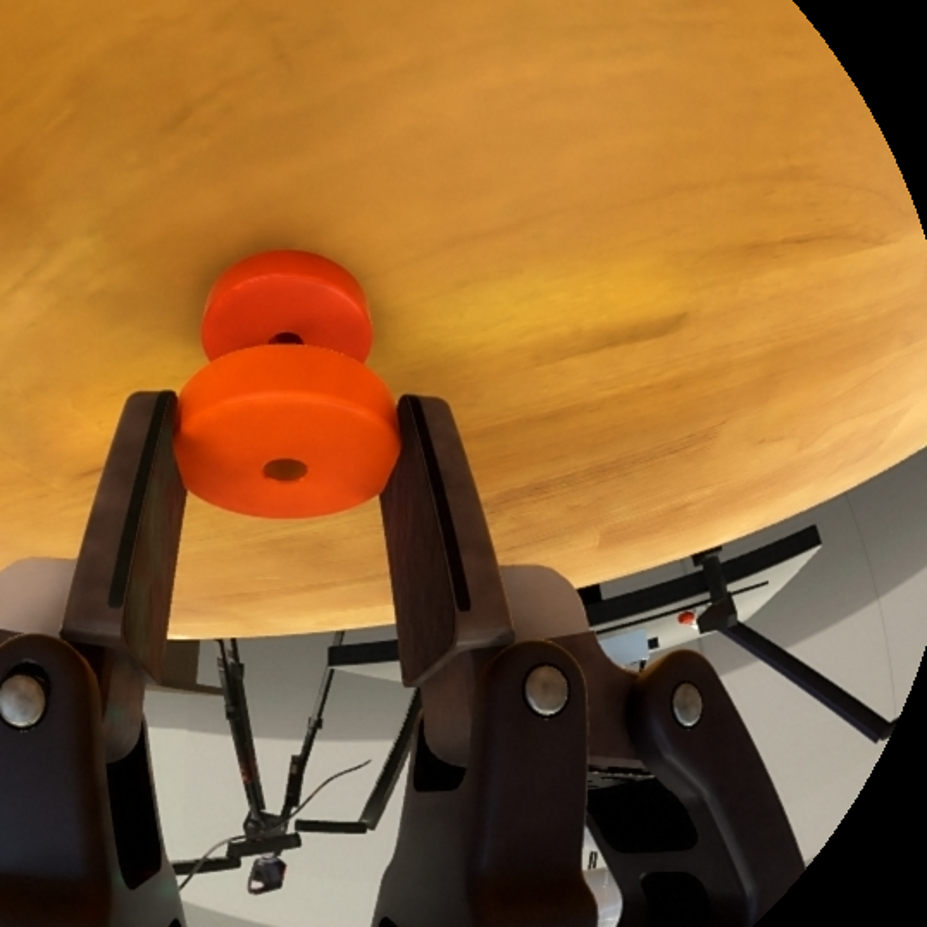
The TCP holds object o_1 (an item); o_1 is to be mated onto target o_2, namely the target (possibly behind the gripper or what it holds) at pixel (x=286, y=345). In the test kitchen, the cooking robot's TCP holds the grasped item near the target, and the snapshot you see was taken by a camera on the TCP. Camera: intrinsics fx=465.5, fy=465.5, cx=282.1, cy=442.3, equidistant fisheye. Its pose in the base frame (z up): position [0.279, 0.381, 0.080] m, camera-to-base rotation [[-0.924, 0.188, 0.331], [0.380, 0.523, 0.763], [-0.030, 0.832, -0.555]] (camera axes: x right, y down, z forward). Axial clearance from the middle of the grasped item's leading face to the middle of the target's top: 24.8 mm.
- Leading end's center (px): x=285, y=421
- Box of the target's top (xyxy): [200, 275, 372, 399]
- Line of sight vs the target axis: 44°
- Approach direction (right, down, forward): [0.03, -0.83, 0.55]
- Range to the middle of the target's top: 9.8 cm
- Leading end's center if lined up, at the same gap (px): x=283, y=443
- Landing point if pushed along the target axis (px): x=288, y=321
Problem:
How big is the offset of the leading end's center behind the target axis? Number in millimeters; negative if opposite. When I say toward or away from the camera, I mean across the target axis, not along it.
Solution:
-6.8
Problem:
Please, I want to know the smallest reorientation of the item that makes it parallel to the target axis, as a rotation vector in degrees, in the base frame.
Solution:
[0, 1, 0]
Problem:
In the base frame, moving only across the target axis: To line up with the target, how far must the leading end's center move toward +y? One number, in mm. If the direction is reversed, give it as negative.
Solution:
6.1
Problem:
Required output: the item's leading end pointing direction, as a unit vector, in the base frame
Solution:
[0.02, 0.00, -1.00]
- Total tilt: 1°
